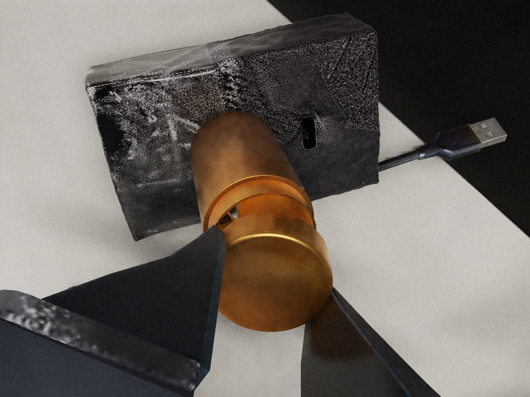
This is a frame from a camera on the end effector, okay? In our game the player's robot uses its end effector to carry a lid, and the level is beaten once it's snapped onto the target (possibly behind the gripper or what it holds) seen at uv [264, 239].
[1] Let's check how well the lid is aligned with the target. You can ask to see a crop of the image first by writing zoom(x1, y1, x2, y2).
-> zoom(170, 150, 400, 380)
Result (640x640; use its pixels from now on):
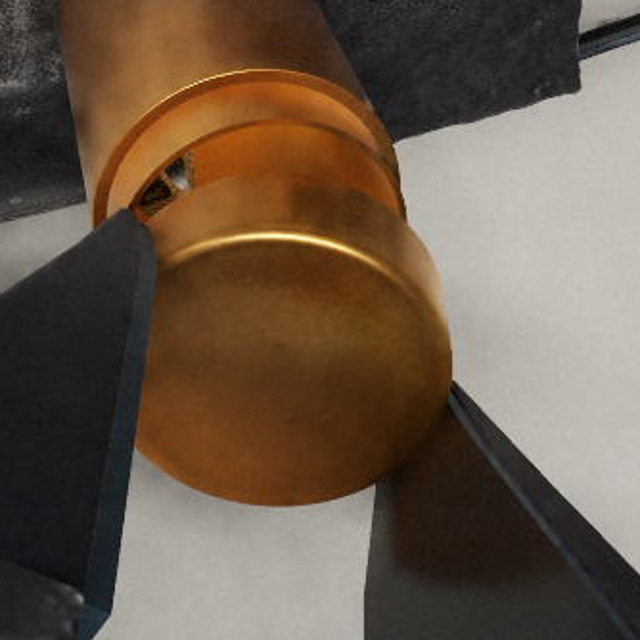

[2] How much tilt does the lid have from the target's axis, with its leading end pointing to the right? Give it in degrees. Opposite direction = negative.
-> 12

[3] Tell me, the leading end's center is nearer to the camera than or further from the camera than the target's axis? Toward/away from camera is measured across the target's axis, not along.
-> Further

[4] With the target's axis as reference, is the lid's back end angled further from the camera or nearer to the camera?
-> Nearer

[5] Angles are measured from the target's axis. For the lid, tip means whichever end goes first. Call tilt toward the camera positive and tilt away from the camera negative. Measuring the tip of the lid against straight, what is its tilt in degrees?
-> -5°
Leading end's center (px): x=277, y=314
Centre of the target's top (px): x=263, y=249
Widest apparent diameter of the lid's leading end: 333 px
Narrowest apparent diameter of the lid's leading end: 270 px
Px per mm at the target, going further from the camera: 7.9
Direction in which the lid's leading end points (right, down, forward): [0.03, -0.49, 0.87]
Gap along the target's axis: 5.4 mm
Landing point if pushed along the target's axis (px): x=267, y=282
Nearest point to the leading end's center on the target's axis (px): x=274, y=280
